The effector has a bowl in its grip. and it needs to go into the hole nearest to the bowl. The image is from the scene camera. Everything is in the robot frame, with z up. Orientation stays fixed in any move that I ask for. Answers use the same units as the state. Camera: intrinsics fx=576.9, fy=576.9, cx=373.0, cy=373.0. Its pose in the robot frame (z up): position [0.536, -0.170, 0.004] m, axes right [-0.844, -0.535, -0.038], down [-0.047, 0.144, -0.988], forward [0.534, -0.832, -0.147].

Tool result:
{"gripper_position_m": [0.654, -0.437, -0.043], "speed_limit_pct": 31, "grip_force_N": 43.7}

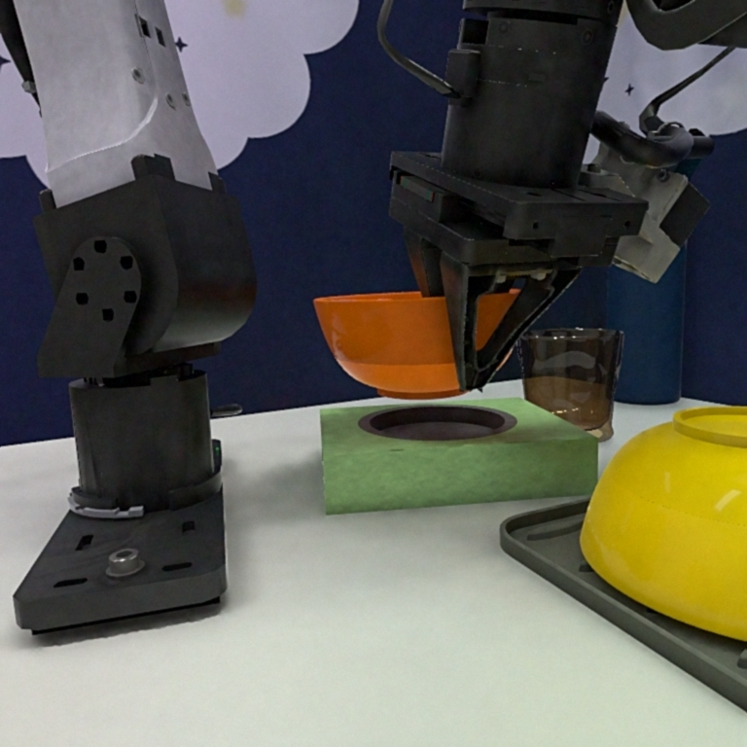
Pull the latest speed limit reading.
31%
